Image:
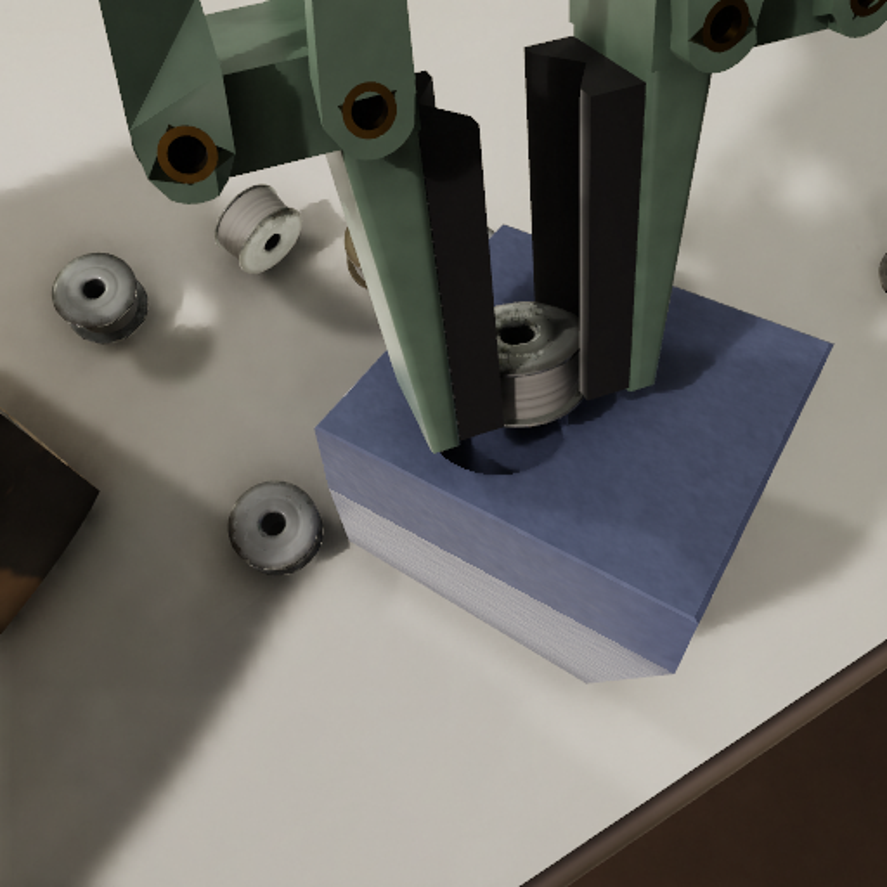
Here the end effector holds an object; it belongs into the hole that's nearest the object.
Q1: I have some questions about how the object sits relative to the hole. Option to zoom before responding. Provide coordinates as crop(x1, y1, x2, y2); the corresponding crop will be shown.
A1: crop(350, 270, 710, 630)
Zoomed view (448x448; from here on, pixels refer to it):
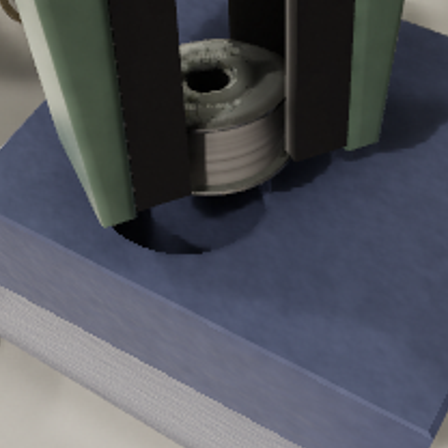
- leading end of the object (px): [215, 150]
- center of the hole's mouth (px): [181, 182]
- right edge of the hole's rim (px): [271, 186]
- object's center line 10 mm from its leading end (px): [209, 89]
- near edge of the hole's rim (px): [177, 254]
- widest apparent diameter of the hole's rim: 177 px
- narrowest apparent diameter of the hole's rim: 136 px
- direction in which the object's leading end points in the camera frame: [0.14, 0.77, 0.63]
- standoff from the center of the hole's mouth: 0.45 cm
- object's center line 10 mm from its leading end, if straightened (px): [219, 99]
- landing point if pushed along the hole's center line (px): [214, 171]
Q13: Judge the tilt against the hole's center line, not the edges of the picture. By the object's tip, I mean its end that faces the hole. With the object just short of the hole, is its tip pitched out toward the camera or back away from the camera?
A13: Out toward the camera
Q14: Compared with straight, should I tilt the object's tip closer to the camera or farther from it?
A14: Farther from the camera.
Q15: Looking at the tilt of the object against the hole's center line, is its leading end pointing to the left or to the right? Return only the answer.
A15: right
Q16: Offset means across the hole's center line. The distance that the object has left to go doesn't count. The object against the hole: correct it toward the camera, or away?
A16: toward the camera
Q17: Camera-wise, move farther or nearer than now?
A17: Nearer
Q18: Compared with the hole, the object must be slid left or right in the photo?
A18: Left
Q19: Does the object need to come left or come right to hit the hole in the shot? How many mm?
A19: Left, 4.5 mm
